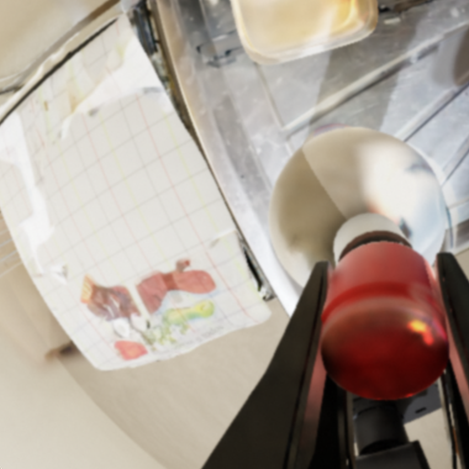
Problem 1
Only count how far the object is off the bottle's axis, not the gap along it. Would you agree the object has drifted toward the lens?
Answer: No

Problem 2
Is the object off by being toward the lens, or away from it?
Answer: Away from the lens, 3 mm.

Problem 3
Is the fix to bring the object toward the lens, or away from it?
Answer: Toward the lens, 3 mm.

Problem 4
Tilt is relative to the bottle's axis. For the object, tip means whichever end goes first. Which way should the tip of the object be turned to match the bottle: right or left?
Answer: Left

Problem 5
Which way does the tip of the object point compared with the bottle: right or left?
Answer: Right
